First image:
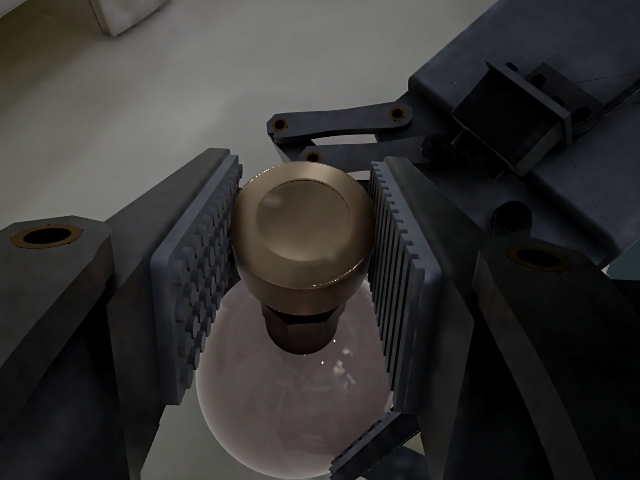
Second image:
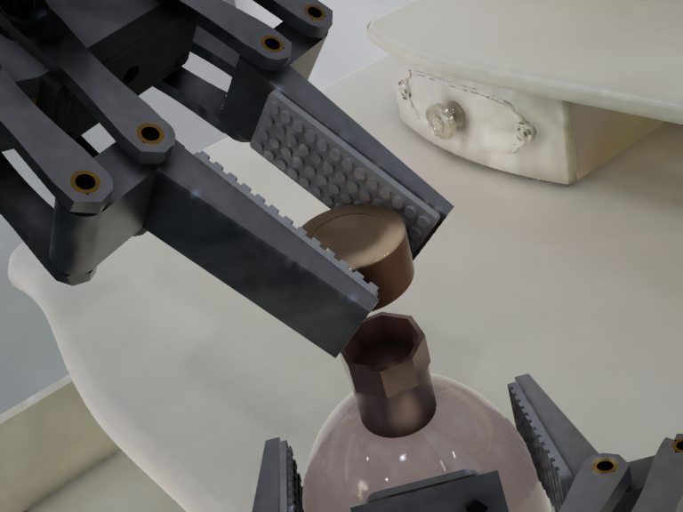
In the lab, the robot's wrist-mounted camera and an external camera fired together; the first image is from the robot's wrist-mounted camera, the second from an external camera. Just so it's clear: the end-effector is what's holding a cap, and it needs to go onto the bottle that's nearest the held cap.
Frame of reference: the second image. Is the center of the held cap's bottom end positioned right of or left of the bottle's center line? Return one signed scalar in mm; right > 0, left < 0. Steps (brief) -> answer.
Bottom at (358, 280), bottle at (380, 340)
Gap along the axis ≈ 20.1 mm
Pushed straight on, it lands at (373, 338)
Its miss has a component of 5.8 px left
Scale that way ≈ 3.71 px/mm
Offset = 5.8 / 3.71 = 1.6 mm
So: -1.6

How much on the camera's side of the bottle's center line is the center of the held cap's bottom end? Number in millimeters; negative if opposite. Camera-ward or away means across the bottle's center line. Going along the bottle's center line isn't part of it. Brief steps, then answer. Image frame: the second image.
The second image: bottom at (358, 280), bottle at (380, 340)
The first image: bottom at (303, 253), bottle at (303, 282)
Let g be the gap along the axis, d the offset away from the second image's camera, and s the offset to the right in the second image
s ≈ -1.6 mm
In the second image it looks 16.4 mm out along the axis: 0.76 g + 0.66 d = 16.4
In the first image it looks 6.3 mm out along the axis: 0.42 g - 0.58 d + 0.7 s = 6.3
Solving: g = 20.1 mm, d = 1.7 mm
So: -1.7

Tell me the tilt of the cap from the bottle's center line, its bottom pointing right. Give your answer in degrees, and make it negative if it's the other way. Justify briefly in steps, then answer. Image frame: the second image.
Bottom at (358, 280)
10 mm back along its center line: (350, 248)
If it were straight, that would be at (350, 249)
The difference has a component of 0.3 px right
At about 4.0 px/mm, that's 0.3 / 4.0 = 0.1 mm
Its rear end leans asin(0.1 / 10) = 1° that way, so its bottom points left
So: -1

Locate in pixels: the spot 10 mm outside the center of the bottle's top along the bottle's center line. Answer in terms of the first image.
(304, 265)

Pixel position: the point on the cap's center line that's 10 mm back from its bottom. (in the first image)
(303, 230)

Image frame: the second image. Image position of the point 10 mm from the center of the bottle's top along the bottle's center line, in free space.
(373, 312)

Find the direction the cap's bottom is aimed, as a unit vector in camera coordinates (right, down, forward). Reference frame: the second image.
[0.21, 0.80, 0.56]

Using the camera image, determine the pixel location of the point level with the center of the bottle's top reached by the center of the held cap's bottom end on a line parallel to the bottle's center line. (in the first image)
(301, 290)

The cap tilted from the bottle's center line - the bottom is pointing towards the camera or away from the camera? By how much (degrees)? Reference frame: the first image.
0°
